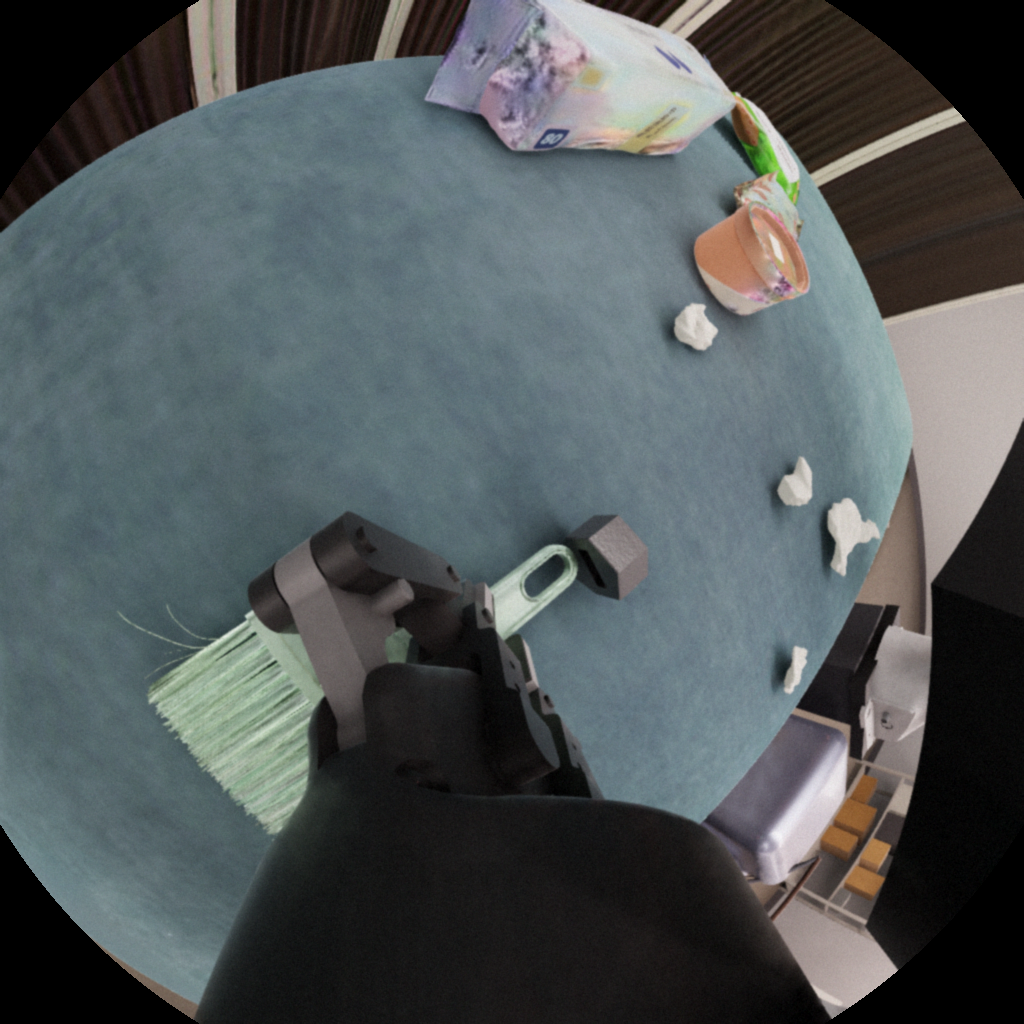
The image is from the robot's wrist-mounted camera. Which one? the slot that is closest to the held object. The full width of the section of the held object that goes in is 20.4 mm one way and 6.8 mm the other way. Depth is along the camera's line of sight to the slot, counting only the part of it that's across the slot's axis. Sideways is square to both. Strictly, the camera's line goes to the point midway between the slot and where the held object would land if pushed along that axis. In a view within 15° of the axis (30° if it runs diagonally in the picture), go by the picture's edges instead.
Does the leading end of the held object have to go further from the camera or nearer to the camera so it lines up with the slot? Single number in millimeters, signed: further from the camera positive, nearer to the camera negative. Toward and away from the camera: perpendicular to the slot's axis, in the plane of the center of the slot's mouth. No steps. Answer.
-5
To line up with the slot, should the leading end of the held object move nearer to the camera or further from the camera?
Nearer
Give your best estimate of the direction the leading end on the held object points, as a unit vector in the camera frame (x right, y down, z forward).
[0.76, -0.54, 0.36]
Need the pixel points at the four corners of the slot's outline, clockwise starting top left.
[577, 549], [586, 550], [606, 588], [597, 586]
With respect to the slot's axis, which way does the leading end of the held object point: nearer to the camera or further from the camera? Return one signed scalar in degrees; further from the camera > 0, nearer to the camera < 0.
1
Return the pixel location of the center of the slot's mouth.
[592, 568]
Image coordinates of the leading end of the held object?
[571, 554]
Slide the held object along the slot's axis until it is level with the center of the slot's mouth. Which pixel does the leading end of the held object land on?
[574, 552]
